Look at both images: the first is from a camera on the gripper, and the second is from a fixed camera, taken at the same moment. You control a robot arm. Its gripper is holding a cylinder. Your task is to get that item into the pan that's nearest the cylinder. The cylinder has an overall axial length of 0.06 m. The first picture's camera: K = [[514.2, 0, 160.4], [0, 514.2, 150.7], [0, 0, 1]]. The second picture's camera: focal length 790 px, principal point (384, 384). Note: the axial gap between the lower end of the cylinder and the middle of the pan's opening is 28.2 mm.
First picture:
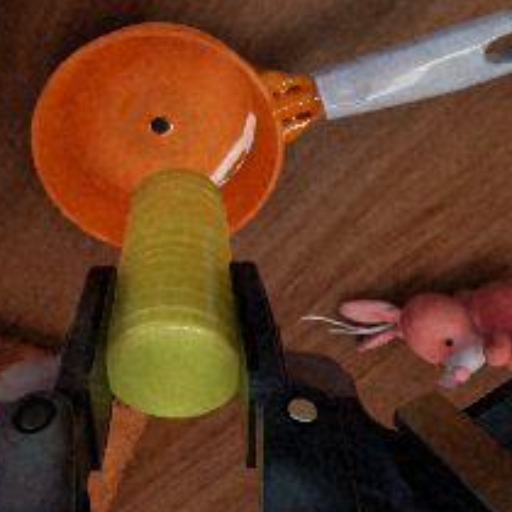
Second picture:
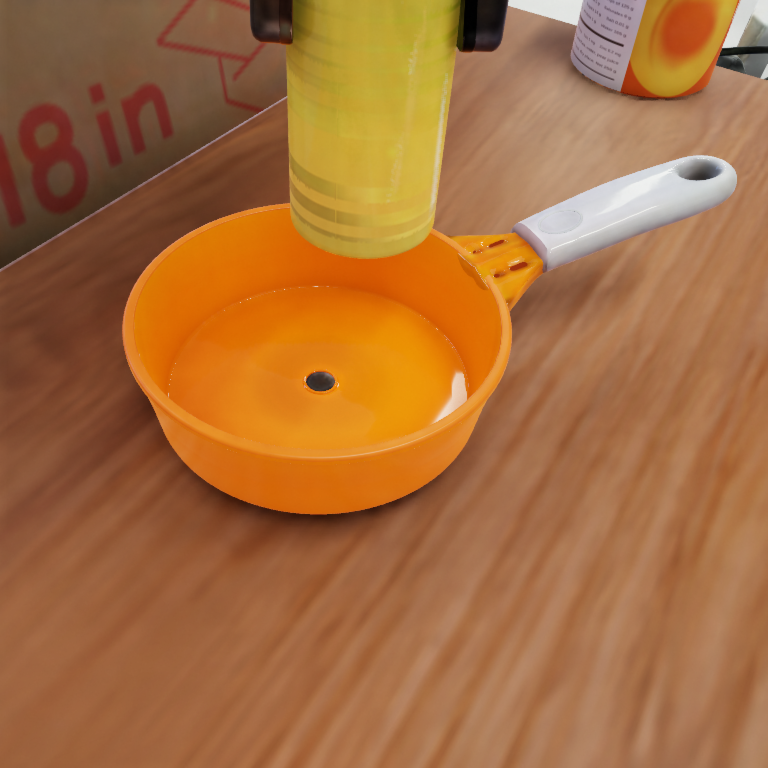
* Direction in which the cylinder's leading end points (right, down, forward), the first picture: [0.05, -0.47, 0.88]
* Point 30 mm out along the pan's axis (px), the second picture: (322, 197)
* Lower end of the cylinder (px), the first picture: (177, 208)
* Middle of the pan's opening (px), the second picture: (321, 308)
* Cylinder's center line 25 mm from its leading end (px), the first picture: (175, 261)
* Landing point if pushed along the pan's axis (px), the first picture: (179, 163)
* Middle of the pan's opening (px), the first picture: (156, 153)
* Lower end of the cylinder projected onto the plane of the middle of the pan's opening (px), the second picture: (356, 320)
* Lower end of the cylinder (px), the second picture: (362, 216)
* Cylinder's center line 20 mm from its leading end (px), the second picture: (367, 126)
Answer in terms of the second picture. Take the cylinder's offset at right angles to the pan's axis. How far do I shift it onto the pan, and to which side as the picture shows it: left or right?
8.3 mm to the left
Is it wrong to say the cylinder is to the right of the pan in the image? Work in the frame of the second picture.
No
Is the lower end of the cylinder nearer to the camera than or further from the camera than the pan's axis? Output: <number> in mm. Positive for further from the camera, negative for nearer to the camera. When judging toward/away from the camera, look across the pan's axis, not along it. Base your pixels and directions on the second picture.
-3.5
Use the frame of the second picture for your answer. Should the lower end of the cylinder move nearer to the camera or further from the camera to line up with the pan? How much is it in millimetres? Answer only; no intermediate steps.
3.5 mm further
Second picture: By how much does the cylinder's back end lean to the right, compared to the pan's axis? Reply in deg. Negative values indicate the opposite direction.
-0.2
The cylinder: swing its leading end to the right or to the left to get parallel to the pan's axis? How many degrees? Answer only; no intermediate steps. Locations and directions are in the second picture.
0.2° left
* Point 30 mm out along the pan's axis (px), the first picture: (150, 200)
